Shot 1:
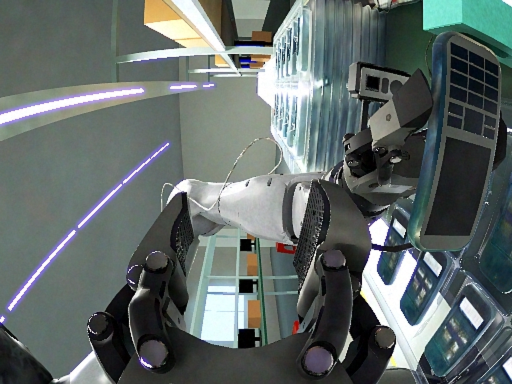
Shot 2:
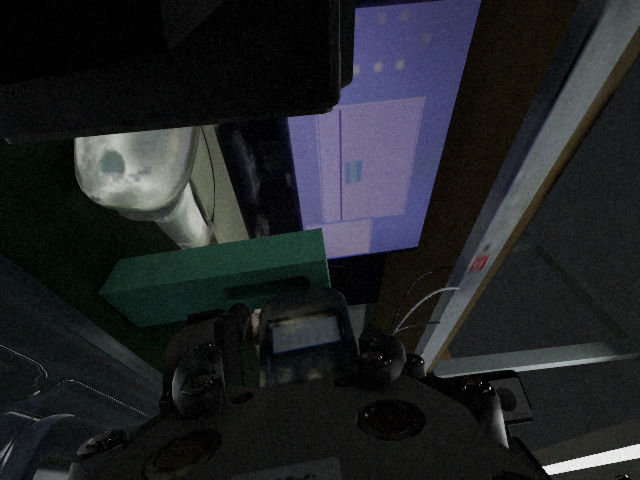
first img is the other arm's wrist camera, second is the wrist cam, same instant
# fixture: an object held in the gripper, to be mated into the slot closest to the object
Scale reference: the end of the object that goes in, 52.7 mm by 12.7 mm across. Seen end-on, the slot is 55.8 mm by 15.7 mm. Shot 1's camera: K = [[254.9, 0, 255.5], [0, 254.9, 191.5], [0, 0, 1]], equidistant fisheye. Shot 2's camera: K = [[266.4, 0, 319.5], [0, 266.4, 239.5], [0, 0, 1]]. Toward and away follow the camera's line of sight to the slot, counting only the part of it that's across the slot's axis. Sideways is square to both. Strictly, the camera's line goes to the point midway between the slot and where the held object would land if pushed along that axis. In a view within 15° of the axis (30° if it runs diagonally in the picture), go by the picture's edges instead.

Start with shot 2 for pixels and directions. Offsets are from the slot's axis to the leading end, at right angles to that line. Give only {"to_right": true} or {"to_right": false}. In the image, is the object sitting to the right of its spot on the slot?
{"to_right": true}
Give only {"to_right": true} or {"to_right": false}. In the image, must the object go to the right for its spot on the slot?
{"to_right": false}
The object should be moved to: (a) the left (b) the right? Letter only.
a
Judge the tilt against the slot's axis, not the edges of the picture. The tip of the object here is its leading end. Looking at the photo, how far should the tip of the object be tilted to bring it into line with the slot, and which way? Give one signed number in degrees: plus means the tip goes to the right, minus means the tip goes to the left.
4°
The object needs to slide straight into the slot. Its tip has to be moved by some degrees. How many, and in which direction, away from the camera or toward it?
8 degrees, away from the camera.
